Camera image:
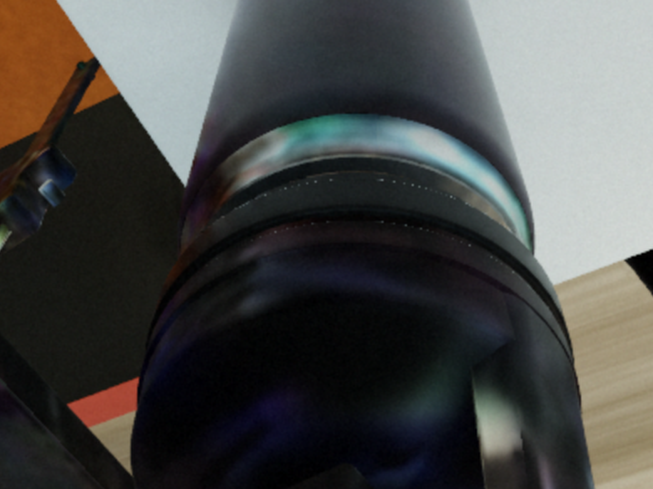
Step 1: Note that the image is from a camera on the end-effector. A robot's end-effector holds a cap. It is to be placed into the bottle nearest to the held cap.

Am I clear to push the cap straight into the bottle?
Not yet. Move the cap 12.9 mm away from the camera. Then slide it straight in.
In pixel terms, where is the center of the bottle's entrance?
(355, 304)
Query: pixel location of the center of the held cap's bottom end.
(357, 325)
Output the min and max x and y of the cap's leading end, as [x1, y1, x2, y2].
[181, 173, 537, 452]
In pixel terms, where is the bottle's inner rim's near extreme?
(353, 169)
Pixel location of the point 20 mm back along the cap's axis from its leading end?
(356, 399)
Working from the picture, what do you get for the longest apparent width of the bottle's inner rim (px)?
316
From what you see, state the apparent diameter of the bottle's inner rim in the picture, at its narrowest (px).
246
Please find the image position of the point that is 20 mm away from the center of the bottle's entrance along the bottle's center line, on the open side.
(356, 368)
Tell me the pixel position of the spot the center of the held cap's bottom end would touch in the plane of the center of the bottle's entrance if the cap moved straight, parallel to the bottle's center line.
(356, 257)
